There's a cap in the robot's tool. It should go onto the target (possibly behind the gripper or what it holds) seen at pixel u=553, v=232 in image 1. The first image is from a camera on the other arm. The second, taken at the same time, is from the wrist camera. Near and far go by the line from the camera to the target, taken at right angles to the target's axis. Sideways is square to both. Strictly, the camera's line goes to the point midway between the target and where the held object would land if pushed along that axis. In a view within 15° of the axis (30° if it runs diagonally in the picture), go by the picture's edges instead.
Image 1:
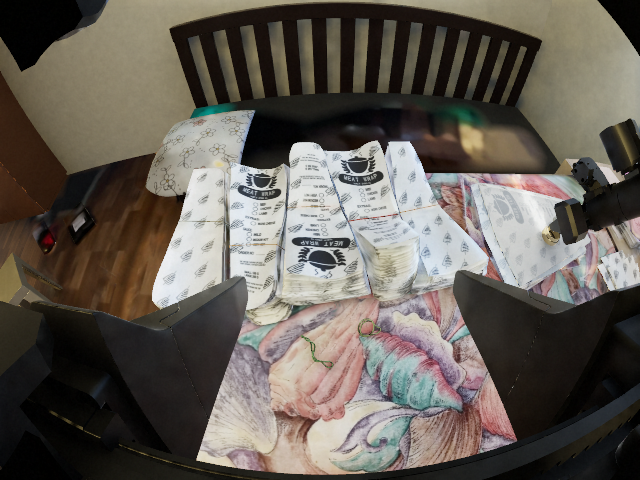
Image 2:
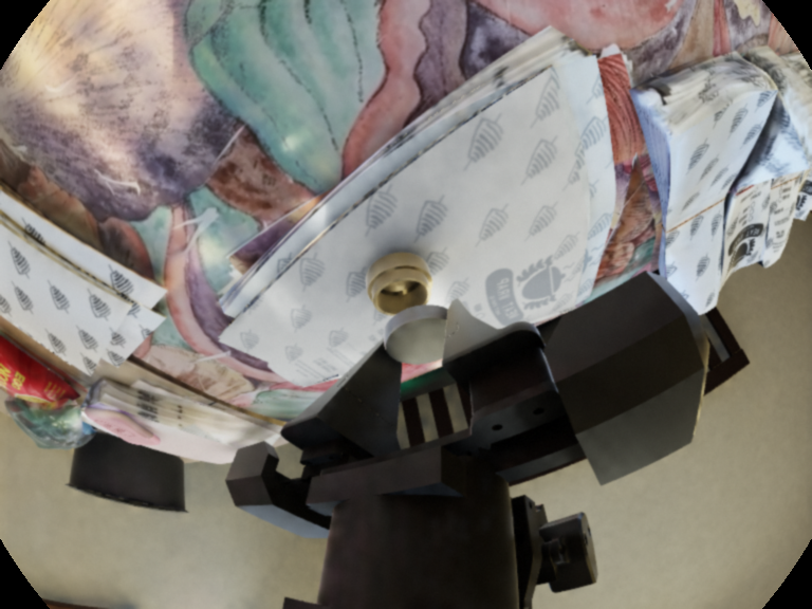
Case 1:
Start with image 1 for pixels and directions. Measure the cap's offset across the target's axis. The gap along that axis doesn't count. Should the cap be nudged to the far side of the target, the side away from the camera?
Yes
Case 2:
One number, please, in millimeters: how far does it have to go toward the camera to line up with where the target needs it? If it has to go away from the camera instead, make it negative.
-7.2 mm
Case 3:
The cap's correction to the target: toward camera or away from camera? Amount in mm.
Away from camera, 7.2 mm.
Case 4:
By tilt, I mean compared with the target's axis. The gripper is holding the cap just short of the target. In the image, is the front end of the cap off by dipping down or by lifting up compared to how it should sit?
up
